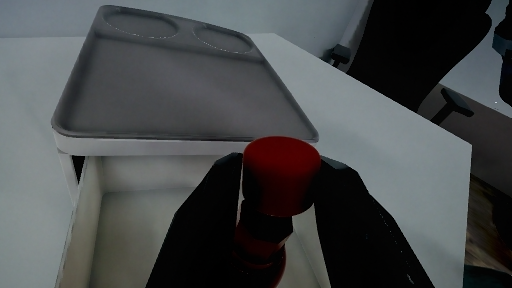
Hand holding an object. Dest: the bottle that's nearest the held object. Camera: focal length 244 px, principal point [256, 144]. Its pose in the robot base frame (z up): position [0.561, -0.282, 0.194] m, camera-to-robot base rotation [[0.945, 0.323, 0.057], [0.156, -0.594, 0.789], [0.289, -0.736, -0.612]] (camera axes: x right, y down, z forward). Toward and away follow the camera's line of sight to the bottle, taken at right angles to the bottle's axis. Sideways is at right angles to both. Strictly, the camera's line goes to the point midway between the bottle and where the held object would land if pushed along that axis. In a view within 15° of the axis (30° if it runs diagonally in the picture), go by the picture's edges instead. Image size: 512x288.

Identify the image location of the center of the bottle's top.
[267, 215]
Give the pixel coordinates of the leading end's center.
[278, 192]
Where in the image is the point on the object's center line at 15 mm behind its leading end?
[281, 161]
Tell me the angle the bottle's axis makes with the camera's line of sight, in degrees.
38.7
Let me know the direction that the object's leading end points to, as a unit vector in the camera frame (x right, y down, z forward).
[-0.04, 0.90, 0.43]
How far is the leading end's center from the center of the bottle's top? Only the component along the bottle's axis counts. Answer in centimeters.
0.97 cm
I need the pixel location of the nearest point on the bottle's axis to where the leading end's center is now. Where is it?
[274, 202]
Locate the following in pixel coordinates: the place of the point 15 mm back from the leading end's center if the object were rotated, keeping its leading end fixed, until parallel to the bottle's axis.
[291, 168]
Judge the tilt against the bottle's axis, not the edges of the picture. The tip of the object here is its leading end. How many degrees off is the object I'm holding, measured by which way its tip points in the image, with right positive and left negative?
18.8°
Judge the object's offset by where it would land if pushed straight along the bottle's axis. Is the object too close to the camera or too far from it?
Too far
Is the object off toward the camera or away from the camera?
away from the camera
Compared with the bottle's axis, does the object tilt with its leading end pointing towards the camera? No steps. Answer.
yes
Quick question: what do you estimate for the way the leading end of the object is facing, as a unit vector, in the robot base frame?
[0.28, -0.20, -0.94]
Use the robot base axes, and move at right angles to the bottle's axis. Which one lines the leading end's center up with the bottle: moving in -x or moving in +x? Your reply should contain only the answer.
-x
